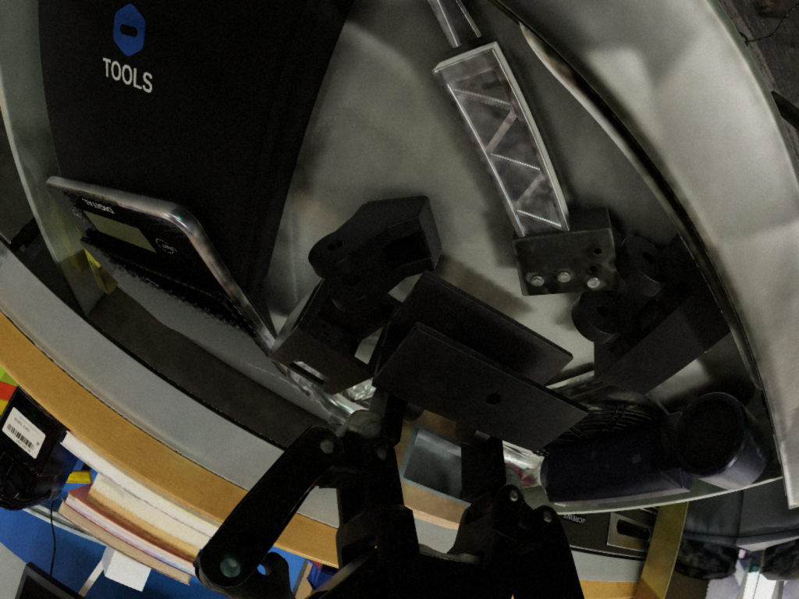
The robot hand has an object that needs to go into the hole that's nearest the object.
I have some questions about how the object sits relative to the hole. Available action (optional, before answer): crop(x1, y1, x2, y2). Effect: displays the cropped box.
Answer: crop(300, 250, 570, 520)
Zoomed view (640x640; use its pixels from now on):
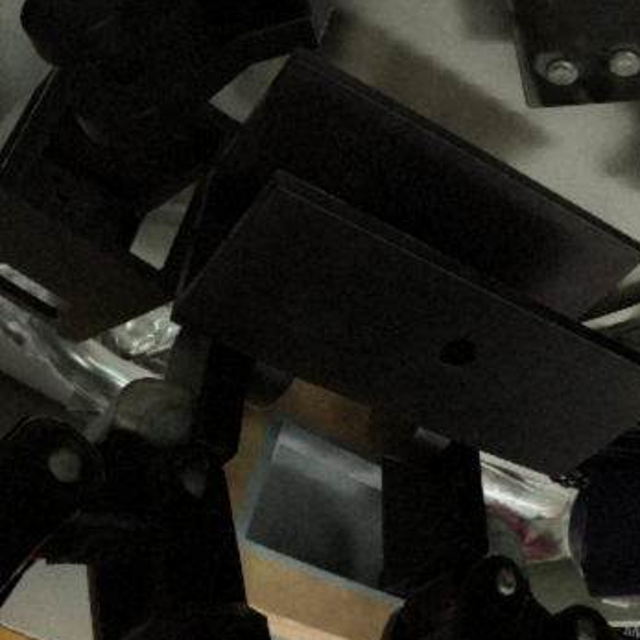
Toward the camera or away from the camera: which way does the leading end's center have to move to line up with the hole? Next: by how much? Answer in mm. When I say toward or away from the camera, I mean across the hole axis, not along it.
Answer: away, 12.3 mm
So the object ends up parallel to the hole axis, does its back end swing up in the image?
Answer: no
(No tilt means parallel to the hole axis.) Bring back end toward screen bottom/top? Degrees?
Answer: Toward screen bottom, 18°
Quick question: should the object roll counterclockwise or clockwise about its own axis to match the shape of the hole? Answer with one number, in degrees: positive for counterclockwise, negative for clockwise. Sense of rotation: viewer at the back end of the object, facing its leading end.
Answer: -1
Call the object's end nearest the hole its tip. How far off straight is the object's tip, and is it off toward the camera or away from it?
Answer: 3°, toward the camera
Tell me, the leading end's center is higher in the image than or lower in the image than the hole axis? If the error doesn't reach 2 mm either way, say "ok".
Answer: higher
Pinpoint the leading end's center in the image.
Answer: x=310, y=406
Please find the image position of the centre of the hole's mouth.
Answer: x=350, y=516
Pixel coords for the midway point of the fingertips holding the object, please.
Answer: x=325, y=357
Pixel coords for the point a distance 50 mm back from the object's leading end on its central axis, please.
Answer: x=479, y=253
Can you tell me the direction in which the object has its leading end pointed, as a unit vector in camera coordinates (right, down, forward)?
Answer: [-0.47, 0.67, 0.57]
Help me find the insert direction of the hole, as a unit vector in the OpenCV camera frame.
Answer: [-0.51, 0.41, 0.76]
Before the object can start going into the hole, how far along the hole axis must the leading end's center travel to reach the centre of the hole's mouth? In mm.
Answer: 9.0 mm
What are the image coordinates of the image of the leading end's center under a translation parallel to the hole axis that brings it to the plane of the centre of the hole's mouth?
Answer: x=283, y=412
